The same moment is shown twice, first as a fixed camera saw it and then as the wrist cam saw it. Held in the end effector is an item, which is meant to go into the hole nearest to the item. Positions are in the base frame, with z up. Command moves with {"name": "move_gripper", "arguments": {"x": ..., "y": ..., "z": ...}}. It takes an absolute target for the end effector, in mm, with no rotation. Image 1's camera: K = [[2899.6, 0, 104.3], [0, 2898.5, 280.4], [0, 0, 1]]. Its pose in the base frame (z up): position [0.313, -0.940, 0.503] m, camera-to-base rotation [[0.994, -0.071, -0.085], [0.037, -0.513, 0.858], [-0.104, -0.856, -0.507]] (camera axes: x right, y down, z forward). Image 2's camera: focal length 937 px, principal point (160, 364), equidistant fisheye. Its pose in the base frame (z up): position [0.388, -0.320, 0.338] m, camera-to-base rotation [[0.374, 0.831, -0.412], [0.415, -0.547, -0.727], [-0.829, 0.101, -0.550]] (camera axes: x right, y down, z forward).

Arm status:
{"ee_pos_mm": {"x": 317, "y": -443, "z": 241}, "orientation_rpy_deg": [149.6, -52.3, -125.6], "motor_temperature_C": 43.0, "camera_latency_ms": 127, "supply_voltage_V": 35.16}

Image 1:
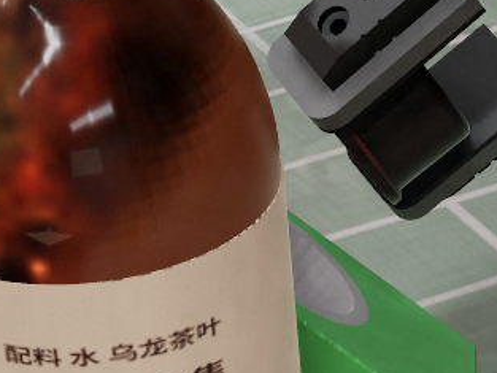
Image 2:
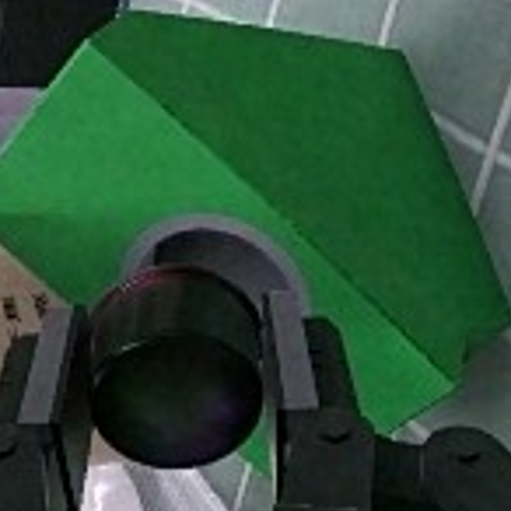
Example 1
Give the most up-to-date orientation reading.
[149.6, -52.3, -125.6]

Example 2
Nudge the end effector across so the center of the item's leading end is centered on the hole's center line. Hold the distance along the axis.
{"name": "move_gripper", "arguments": {"x": 320, "y": -448, "z": 239}}
